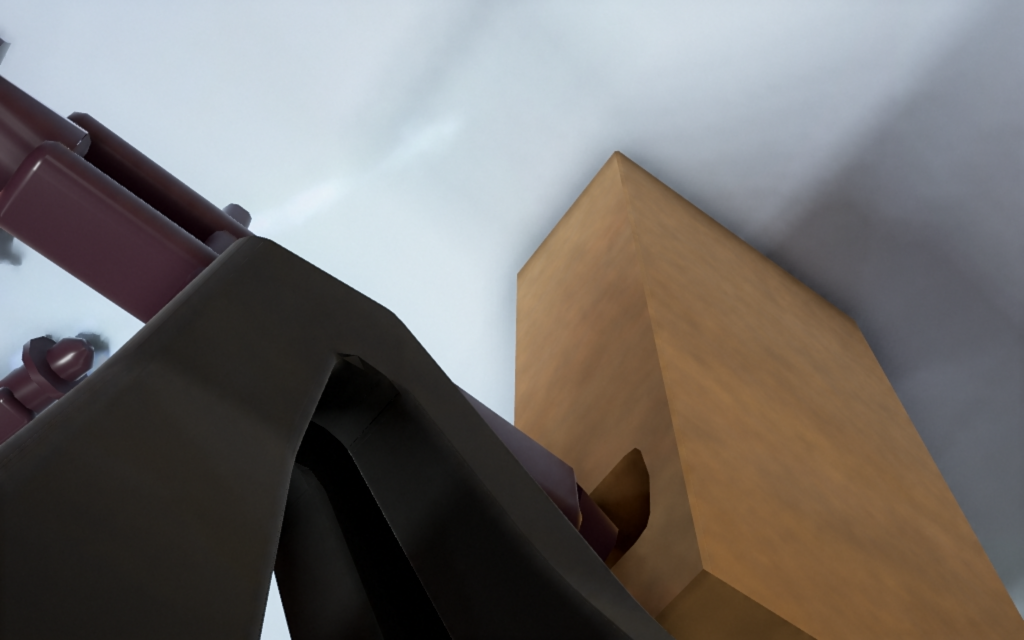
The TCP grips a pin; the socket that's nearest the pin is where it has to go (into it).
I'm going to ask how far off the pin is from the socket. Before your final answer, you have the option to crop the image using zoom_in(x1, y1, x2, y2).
zoom_in(480, 360, 760, 640)
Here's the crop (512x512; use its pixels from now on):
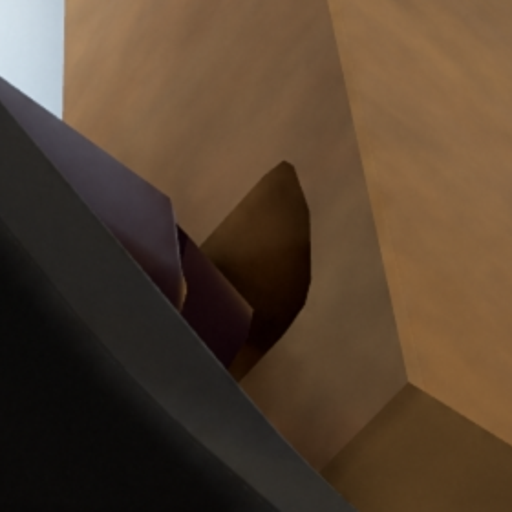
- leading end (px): (210, 348)
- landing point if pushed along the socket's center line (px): (216, 352)
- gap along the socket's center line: 0.4 mm
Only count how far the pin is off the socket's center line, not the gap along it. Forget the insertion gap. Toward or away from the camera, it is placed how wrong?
Too much toward the camera
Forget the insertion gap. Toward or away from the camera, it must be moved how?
Away from the camera
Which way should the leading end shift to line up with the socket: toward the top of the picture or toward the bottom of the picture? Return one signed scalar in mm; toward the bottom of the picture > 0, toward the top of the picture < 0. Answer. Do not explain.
-3.0
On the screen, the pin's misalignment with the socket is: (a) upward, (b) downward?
(b) downward
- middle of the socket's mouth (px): (238, 288)
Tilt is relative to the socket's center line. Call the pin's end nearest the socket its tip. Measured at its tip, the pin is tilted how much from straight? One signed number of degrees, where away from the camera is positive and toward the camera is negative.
+5°
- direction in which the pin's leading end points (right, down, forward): [0.76, 0.57, 0.32]
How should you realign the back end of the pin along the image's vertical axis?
Tilt it down
